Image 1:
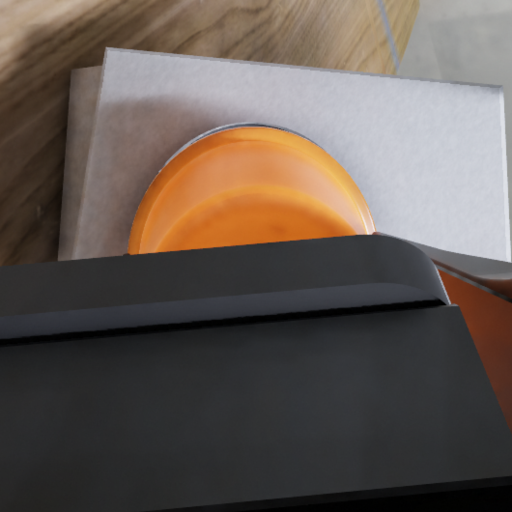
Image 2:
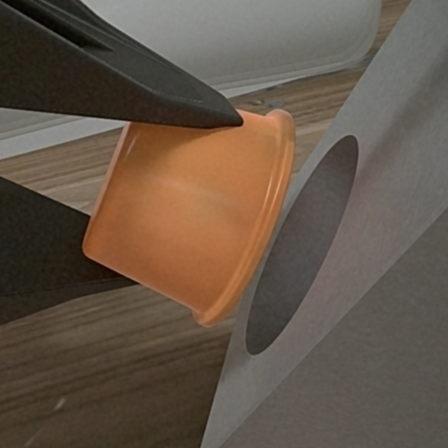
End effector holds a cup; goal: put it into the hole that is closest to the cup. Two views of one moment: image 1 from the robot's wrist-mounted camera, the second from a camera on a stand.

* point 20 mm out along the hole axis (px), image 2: (230, 213)
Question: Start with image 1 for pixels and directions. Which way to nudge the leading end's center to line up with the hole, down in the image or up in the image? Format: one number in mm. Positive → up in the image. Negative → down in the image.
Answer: -0.3
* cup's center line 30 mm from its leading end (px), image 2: (140, 180)
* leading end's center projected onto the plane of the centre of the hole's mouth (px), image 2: (297, 243)
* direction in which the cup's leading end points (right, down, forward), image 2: [0.93, 0.34, 0.10]
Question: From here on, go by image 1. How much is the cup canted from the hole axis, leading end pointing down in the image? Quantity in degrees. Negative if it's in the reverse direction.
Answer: -8
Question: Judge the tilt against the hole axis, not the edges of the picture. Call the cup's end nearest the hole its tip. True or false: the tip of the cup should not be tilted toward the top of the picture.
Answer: True
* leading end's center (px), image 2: (242, 218)
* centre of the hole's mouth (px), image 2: (297, 244)
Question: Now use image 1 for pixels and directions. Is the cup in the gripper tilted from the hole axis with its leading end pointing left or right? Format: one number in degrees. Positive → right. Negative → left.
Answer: -1
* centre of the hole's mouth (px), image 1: (252, 247)
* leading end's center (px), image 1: (253, 257)
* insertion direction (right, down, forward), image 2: [0.91, 0.41, -0.02]
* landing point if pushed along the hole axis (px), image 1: (252, 246)
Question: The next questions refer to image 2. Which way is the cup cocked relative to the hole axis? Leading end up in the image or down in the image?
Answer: up
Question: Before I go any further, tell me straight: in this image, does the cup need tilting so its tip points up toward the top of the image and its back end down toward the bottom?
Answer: No
